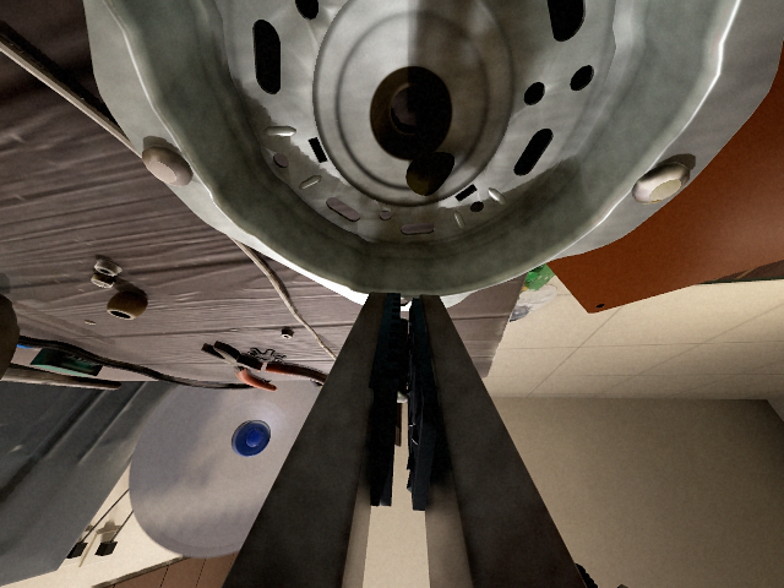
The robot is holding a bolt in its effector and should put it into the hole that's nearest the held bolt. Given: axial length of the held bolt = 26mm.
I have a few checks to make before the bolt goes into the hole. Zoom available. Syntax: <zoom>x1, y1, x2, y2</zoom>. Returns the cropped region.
<zoom>320, 270, 470, 420</zoom>
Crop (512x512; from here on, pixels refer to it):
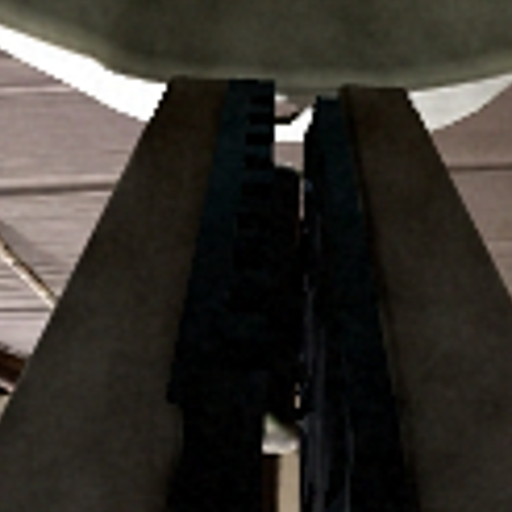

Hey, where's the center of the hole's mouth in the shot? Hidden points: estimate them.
(278, 113)

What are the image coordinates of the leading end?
(281, 168)

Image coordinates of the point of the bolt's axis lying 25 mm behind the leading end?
(270, 433)

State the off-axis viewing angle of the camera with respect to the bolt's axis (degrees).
63.6 degrees

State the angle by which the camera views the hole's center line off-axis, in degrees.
57.9 degrees

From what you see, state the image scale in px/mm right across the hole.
9.9

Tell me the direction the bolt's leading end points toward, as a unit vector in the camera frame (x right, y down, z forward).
[0.06, -0.85, 0.53]

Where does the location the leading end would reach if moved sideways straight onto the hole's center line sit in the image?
(276, 153)

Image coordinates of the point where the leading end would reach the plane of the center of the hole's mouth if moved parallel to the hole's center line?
(282, 128)

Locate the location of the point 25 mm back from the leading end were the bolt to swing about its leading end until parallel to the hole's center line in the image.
(273, 431)

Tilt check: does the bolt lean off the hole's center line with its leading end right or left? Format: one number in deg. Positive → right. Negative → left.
+0.6

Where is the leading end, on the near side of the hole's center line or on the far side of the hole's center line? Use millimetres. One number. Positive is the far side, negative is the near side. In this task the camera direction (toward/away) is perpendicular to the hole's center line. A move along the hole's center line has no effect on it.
+3.0
